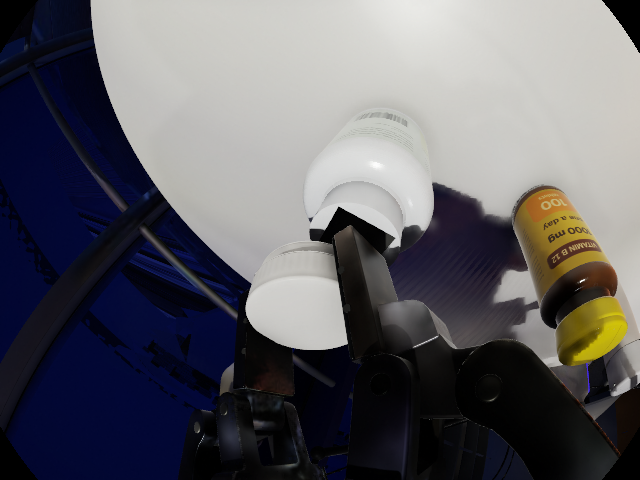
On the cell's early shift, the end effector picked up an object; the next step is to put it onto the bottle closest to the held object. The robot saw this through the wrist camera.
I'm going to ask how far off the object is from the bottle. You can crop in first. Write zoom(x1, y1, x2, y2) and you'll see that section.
zoom(190, 130, 430, 370)
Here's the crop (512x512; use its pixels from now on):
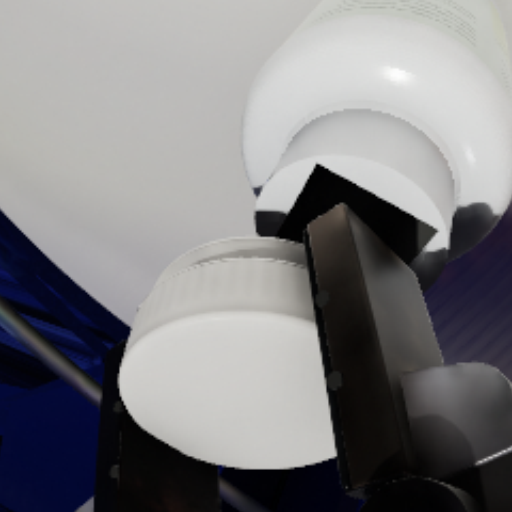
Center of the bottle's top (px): (348, 240)
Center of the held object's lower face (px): (258, 323)
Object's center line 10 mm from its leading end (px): (254, 371)
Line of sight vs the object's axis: 47°
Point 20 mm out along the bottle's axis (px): (315, 335)
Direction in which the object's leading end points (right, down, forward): [0.03, -0.61, 0.79]
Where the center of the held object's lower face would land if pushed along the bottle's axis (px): (280, 275)

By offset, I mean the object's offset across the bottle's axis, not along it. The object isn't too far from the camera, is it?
Yes, it is.

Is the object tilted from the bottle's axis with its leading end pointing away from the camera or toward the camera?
Away

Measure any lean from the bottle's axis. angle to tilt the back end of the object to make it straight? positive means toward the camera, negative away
-8°

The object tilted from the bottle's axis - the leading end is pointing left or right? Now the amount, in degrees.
Left, 15°

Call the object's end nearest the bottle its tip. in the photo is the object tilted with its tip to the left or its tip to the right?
left

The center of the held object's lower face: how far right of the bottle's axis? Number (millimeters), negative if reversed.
-8
